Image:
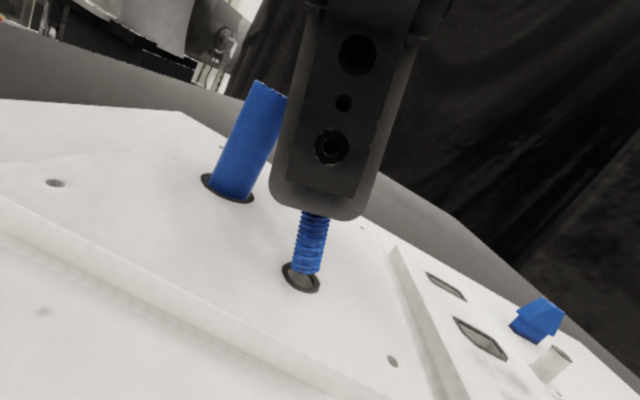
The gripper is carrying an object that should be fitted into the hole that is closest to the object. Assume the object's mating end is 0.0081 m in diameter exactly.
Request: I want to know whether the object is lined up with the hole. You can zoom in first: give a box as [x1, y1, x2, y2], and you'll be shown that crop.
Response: [240, 180, 370, 310]
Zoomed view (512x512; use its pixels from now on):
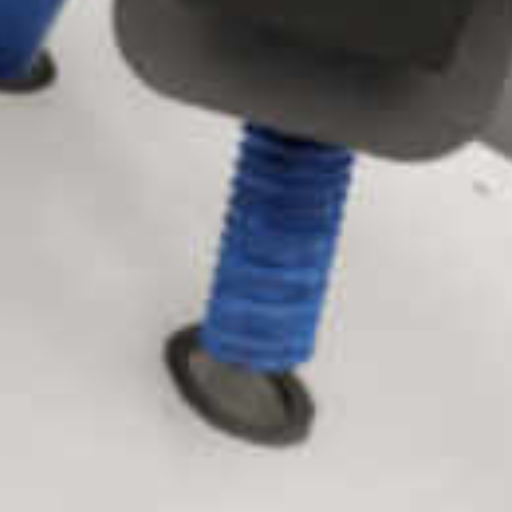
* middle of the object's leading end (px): (255, 347)
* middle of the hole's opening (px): (240, 382)
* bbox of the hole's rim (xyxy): [188, 341, 292, 426]
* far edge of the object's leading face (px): (270, 324)
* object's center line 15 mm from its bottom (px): (297, 147)
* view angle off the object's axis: 63.4°
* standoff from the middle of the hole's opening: 5 mm
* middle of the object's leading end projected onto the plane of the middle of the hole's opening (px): (223, 397)
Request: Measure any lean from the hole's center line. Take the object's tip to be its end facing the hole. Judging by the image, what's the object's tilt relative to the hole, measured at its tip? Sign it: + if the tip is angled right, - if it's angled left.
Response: 19.1°
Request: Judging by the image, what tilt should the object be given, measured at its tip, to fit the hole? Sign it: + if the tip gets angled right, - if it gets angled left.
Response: -19.1°
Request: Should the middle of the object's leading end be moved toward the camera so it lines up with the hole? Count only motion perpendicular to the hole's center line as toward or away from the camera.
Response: no
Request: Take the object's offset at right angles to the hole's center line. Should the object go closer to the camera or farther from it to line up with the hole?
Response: Farther
